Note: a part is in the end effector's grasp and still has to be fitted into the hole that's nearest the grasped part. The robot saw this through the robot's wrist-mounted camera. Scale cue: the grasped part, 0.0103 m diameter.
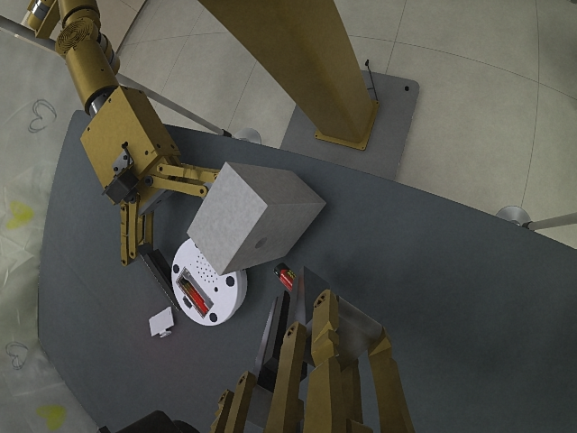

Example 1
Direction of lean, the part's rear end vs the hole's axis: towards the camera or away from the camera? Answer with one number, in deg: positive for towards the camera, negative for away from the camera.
10
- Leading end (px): (278, 266)
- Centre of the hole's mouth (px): (261, 242)
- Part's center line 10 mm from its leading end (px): (287, 276)
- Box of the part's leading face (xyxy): [272, 261, 283, 272]
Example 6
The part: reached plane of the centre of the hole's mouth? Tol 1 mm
No
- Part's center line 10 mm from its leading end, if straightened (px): (287, 277)
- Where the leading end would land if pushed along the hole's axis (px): (259, 246)
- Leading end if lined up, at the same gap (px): (279, 263)
